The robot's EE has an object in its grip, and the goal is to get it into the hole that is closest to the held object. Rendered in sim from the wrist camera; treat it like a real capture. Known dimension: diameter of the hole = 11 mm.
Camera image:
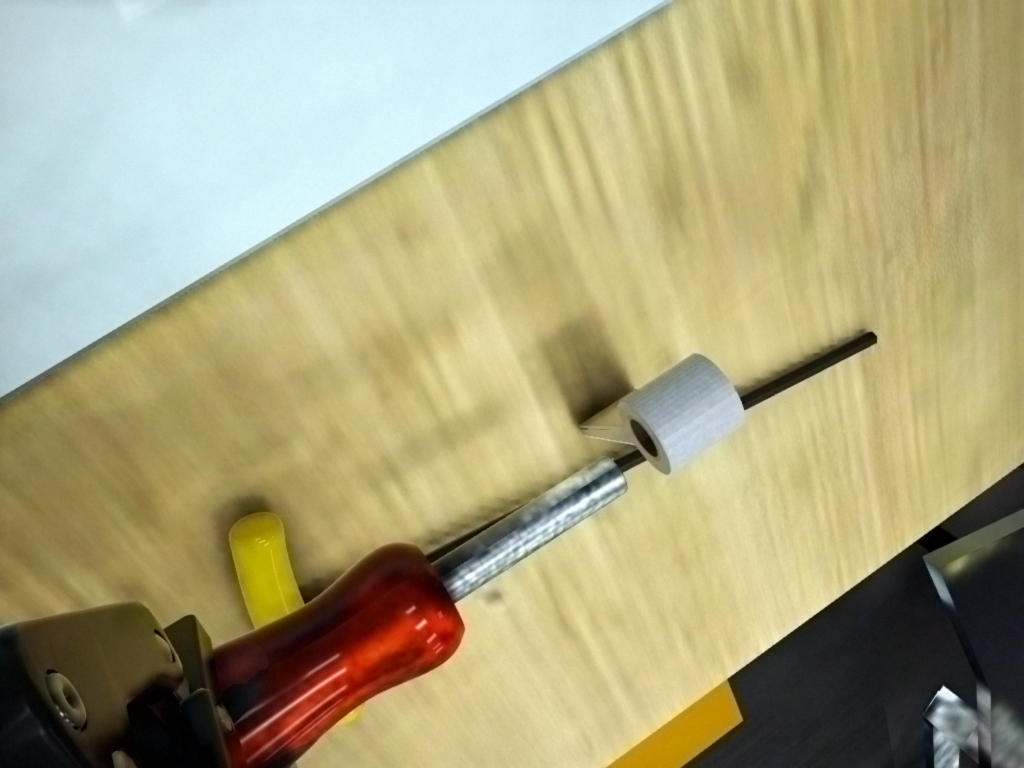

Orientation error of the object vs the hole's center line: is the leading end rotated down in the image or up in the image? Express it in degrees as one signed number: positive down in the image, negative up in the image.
1.3
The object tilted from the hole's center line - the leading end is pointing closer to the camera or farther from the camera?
Farther
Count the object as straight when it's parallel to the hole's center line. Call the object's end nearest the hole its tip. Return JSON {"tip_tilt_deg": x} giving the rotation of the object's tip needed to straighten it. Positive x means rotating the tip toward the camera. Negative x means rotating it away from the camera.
{"tip_tilt_deg": 7.8}
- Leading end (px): (614, 473)
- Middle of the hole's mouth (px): (643, 438)
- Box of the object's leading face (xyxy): [602, 455, 628, 492]
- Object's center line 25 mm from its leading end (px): (529, 528)
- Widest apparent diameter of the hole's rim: 45 px
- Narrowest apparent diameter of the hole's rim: 12 px
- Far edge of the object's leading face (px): (608, 477)
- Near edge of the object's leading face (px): (621, 469)
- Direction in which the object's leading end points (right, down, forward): [0.83, -0.47, 0.29]
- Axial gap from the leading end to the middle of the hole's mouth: 10.9 mm
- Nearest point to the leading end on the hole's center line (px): (607, 462)
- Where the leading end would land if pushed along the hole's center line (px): (651, 449)
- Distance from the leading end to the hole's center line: 3.3 mm
